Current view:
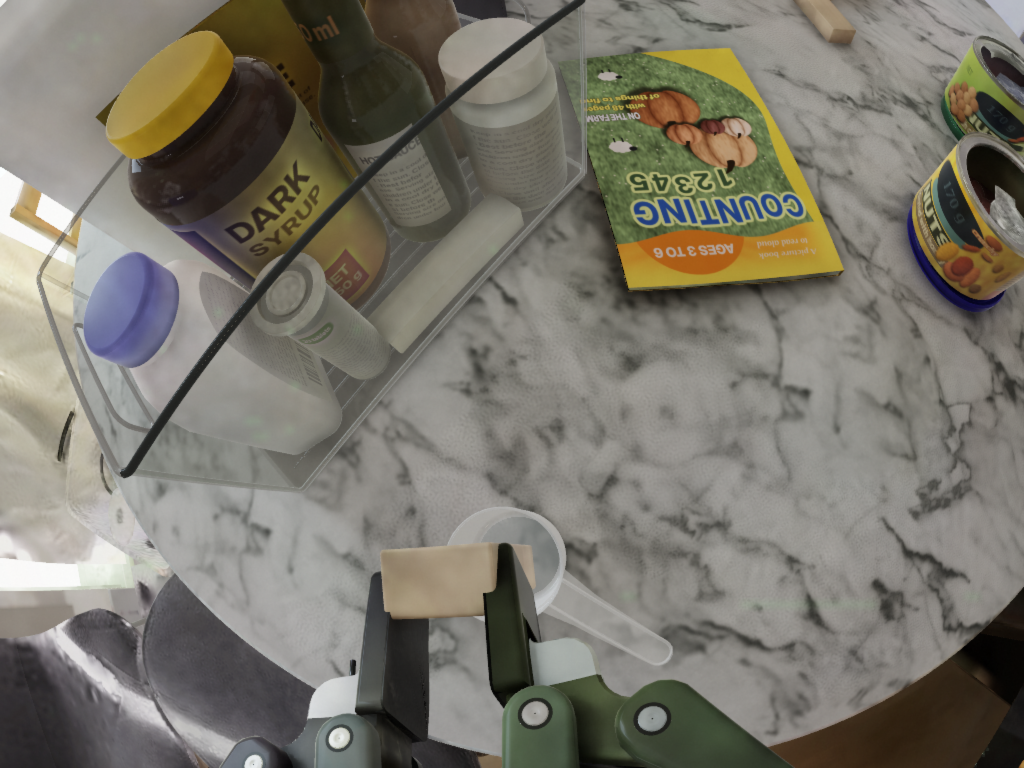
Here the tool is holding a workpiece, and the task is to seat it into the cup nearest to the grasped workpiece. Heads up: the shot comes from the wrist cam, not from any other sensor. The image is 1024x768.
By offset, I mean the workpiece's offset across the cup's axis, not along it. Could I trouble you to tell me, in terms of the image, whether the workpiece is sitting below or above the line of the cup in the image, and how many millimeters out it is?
Above, 0.7 mm
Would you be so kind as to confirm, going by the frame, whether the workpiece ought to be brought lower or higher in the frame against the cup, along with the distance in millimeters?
Lower, 0.7 mm
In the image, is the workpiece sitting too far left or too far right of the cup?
Right
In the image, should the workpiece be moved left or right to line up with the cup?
Left
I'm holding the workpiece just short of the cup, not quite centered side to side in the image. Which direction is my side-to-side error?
Rightward.
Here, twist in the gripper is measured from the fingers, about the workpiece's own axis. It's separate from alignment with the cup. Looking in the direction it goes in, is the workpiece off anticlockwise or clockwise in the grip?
clockwise
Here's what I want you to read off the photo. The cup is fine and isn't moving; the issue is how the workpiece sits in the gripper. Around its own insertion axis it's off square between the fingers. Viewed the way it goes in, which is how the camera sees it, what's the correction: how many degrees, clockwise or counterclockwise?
8 degrees counterclockwise
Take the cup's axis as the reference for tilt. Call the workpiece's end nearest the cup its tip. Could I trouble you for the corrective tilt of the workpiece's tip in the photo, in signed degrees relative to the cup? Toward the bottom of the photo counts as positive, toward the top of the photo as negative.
-4°
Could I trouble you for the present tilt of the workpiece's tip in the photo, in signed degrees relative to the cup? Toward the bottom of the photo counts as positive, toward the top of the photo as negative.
+4°
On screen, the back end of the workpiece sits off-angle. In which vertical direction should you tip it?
Down
